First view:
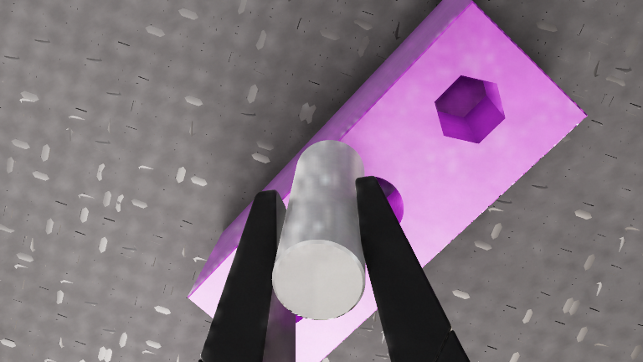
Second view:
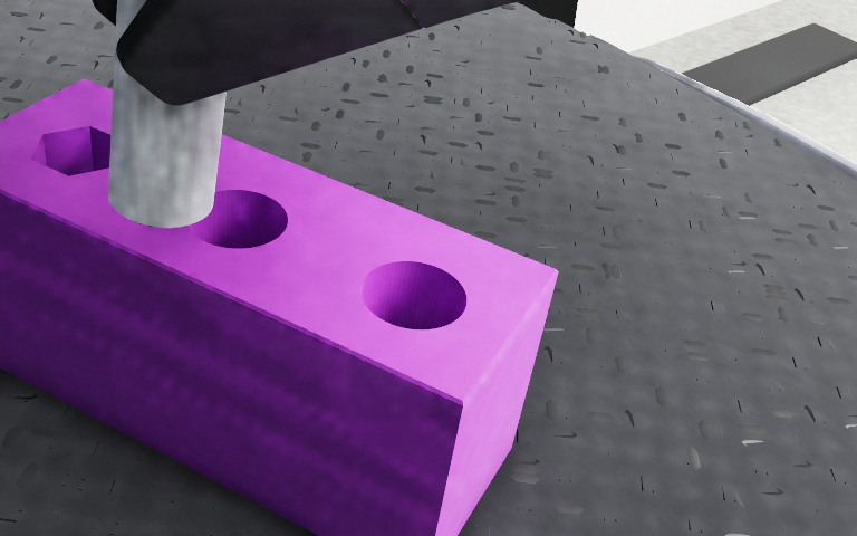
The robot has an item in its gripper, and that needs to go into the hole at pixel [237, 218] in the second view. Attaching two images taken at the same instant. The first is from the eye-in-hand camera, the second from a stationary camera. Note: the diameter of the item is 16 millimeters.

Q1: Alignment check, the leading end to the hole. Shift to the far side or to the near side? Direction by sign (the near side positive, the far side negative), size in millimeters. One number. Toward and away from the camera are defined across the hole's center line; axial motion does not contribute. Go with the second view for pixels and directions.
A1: -10
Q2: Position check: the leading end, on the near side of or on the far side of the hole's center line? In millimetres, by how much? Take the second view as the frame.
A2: Near side, 10 mm
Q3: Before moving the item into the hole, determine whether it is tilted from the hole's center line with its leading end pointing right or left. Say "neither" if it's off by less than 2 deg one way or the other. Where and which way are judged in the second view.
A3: Left
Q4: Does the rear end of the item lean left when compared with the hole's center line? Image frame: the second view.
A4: No
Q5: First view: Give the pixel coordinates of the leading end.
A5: (330, 171)
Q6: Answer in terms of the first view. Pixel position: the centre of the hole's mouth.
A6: (369, 209)
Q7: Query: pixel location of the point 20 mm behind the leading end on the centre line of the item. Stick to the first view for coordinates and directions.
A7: (326, 208)
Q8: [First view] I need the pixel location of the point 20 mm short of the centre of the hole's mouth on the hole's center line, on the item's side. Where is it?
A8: (368, 239)
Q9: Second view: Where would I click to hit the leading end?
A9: (161, 200)
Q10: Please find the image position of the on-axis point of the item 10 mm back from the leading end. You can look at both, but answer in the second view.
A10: (165, 145)
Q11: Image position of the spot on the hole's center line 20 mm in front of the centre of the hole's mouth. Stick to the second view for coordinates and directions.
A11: (239, 117)
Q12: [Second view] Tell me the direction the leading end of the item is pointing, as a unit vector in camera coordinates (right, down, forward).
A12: [-0.22, 0.80, 0.56]
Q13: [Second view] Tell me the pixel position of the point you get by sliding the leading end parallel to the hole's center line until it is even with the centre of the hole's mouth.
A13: (163, 254)
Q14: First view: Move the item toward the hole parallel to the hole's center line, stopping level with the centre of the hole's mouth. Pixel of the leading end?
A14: (332, 158)
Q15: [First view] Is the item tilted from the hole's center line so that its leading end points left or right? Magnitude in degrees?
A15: Left, 1 deg
